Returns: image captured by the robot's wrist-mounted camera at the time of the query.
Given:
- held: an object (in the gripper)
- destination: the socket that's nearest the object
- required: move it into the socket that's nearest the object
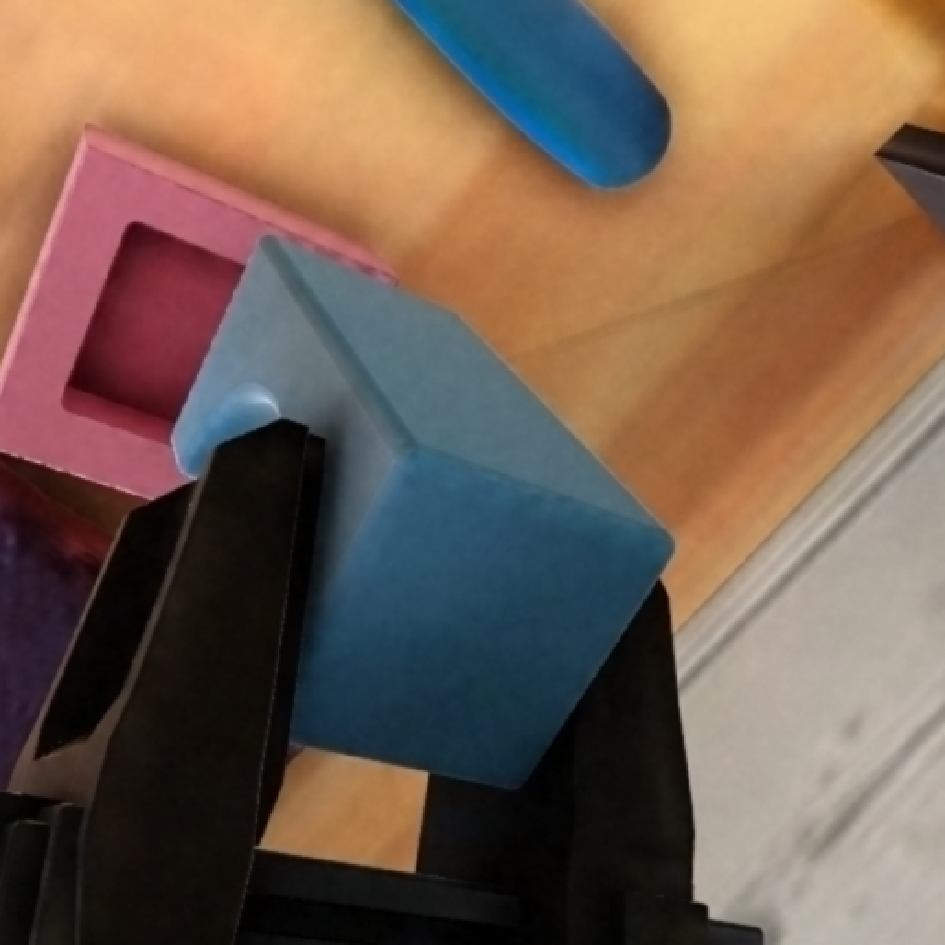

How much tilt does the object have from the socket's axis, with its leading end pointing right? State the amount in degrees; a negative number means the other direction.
-2
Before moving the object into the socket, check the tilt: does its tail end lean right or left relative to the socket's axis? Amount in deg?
Right, 2 deg
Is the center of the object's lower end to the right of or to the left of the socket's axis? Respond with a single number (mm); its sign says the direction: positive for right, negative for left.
16.1
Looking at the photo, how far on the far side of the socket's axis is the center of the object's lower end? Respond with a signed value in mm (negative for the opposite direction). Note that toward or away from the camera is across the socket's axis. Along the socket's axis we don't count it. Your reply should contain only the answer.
-5.4
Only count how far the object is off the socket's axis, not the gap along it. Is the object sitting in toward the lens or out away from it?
in
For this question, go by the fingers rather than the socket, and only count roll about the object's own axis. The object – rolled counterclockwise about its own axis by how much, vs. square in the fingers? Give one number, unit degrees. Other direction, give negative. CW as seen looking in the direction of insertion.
0
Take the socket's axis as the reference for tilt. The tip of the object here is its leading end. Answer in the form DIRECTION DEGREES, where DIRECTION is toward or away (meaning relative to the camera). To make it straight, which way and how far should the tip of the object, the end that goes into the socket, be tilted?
away 5
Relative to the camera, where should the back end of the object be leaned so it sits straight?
Toward the camera
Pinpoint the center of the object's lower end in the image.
[314, 375]
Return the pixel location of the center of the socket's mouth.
[188, 351]
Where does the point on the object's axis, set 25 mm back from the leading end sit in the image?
[365, 461]
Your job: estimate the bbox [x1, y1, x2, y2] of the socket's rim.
[57, 217, 319, 470]
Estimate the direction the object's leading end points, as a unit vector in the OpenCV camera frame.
[-0.27, -0.49, 0.83]
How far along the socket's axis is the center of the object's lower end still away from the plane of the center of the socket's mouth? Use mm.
44.0 mm
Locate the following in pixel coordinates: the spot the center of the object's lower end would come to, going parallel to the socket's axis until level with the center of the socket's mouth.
[268, 288]
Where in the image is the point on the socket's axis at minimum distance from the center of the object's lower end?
[213, 453]
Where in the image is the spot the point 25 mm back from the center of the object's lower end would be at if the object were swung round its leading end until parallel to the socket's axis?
[353, 447]
